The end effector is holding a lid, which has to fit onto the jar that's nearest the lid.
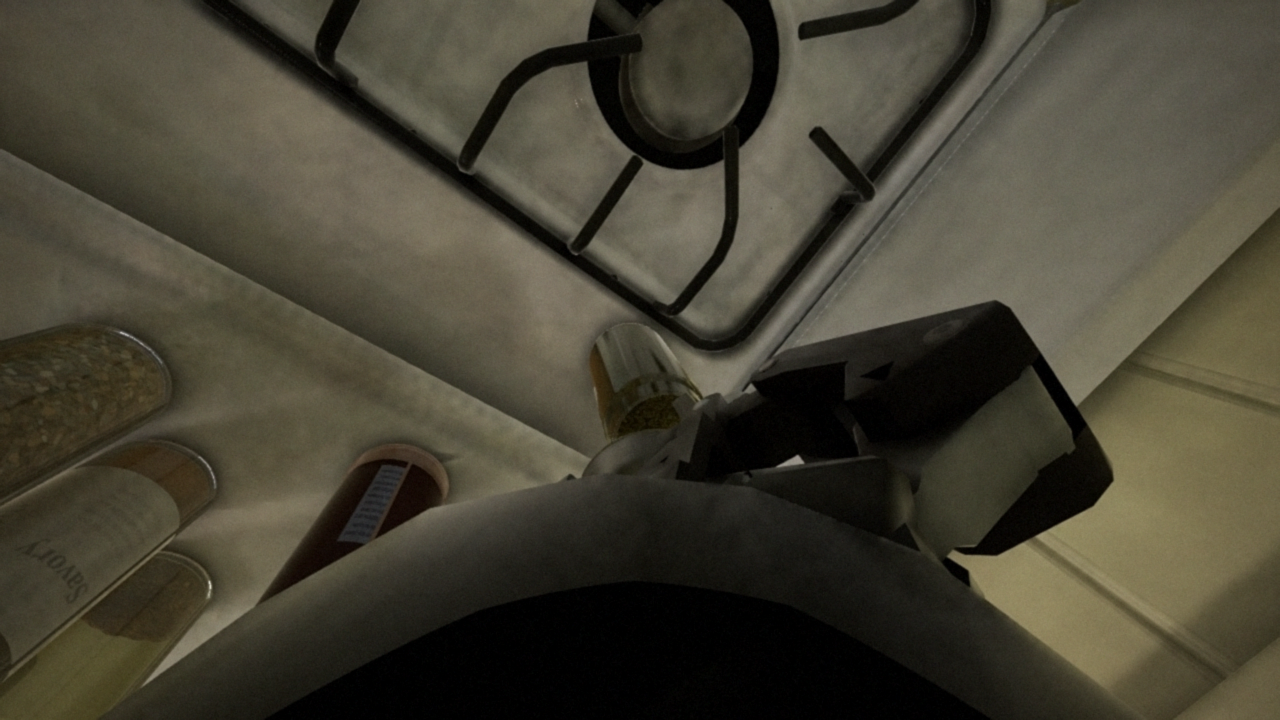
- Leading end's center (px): (648, 488)
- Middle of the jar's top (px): (663, 437)
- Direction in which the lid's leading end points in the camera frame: [-0.18, -0.37, 0.91]
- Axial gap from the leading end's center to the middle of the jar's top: 30.8 mm
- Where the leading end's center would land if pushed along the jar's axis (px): (633, 439)
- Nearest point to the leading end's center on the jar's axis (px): (684, 485)
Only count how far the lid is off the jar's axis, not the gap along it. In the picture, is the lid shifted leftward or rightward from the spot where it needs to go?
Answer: It's shifted leftward.
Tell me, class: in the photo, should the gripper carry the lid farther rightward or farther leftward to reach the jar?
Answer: It should carry it farther rightward.
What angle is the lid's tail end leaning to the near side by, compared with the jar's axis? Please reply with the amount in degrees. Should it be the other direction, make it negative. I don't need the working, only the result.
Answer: -1
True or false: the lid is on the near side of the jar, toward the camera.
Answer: True
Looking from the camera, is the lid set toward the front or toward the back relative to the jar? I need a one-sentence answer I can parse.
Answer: It is set toward the front.
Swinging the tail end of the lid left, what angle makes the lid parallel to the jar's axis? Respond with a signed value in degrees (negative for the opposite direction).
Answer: 0
